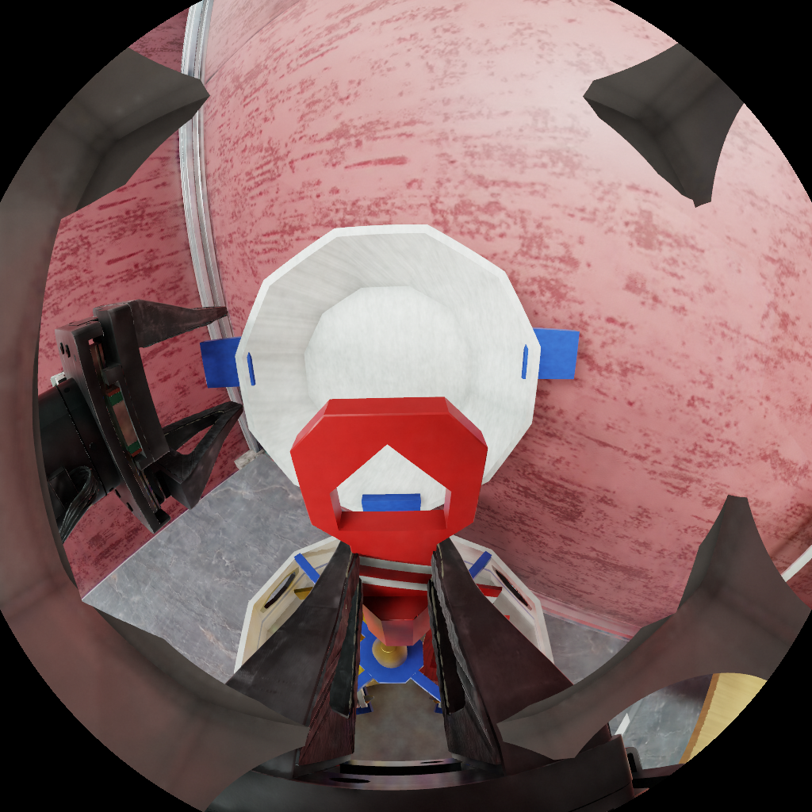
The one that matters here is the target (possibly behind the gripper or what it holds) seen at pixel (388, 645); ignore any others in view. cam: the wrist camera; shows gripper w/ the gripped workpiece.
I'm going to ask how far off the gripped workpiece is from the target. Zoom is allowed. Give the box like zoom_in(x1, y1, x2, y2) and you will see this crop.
zoom_in(360, 570, 460, 670)
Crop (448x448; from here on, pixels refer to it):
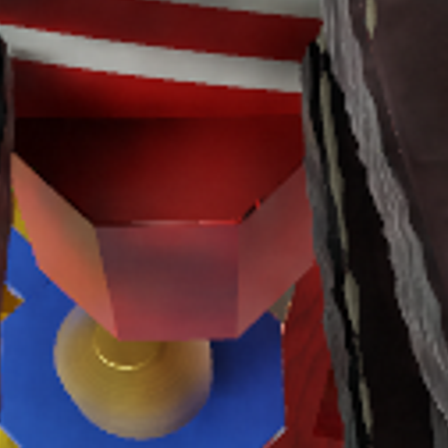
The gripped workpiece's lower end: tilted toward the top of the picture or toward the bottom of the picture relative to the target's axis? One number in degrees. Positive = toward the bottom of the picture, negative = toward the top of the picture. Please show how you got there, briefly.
Lower end at (175, 221)
30 mm back along its center line: (165, 90)
If it were straight, that would be at (163, 127)
The difference has a component of 37.1 px toward the top of the picture
At about 11.15 px/mm, that's 37.1 / 11.15 = 3.3 mm
Its back end leans asin(3.3 / 30) = 6° that way, so its lower end points toward the bottom of the picture
Answer: 6
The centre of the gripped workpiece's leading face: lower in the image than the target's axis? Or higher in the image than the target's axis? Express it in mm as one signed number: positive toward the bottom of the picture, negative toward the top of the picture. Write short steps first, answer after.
Lower end at (175, 221), target at (127, 339)
Gap along the axis ≈ 16.1 mm
Pushed straight on, it lands at (180, 258)
Its miss has a component of 81.7 px toward the top of the picture
Scale that way ≈ 8.52 px/mm
Offset = 81.7 / 8.52 = 9.6 mm
Answer: -9.6
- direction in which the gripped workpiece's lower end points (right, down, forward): [0.01, 0.87, 0.49]
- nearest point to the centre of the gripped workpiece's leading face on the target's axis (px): (116, 310)
